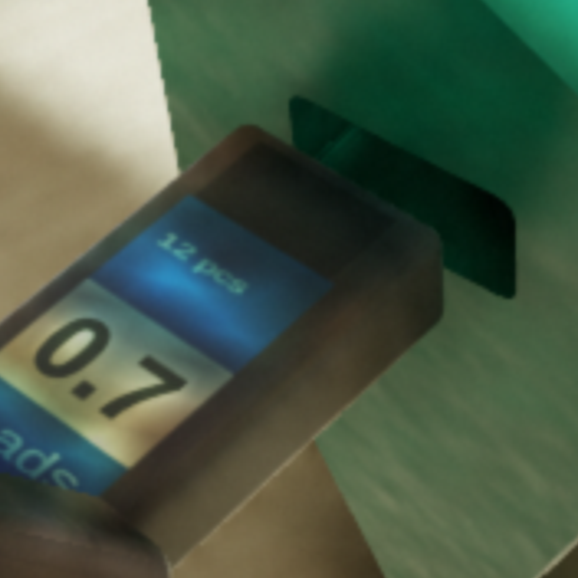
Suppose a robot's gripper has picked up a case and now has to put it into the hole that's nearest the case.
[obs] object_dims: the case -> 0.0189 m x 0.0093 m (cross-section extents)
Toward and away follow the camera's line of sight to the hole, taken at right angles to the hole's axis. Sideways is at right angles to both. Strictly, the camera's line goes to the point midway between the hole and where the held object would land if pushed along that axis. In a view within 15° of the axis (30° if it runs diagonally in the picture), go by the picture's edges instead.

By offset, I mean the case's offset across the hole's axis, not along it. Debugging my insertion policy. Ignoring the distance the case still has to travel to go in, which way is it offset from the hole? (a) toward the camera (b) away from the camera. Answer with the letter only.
b

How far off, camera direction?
2 mm too far from the camera.

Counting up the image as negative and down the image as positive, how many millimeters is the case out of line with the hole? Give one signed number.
-2 mm

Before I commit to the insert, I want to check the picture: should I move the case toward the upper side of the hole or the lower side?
Move it toward the lower side in the picture.

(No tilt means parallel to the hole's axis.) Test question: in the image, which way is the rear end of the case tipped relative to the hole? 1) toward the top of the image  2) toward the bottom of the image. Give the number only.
1
